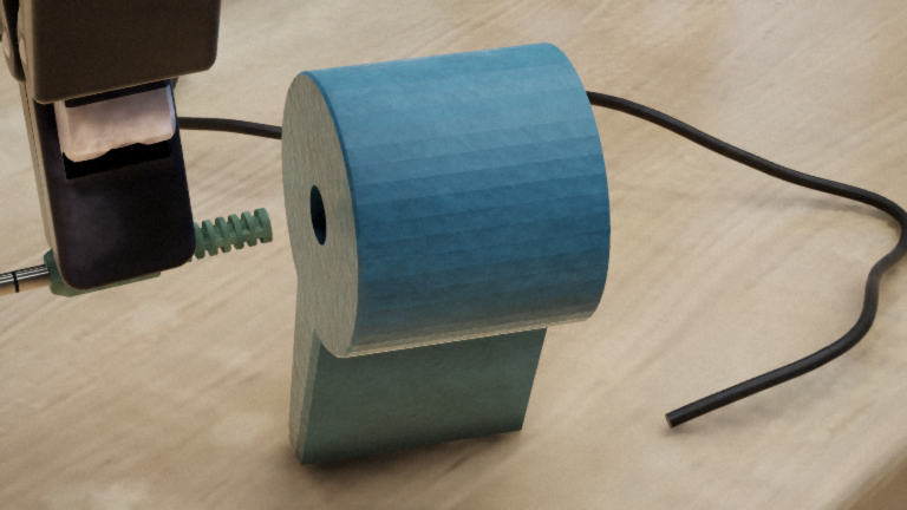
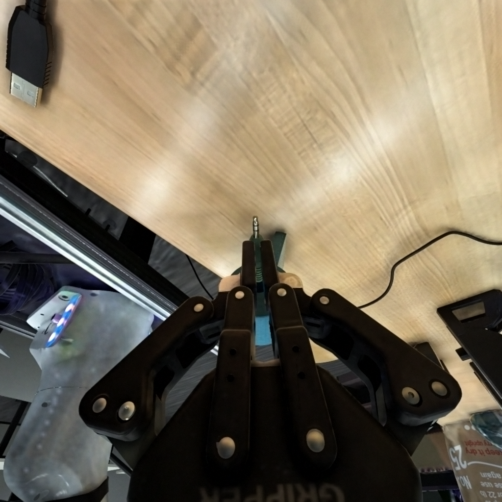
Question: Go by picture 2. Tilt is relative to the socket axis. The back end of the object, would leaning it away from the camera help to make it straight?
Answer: No
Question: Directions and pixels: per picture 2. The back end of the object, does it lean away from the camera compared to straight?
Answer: Yes
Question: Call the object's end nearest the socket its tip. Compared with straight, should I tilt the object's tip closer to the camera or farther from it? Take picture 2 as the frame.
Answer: Farther from the camera.
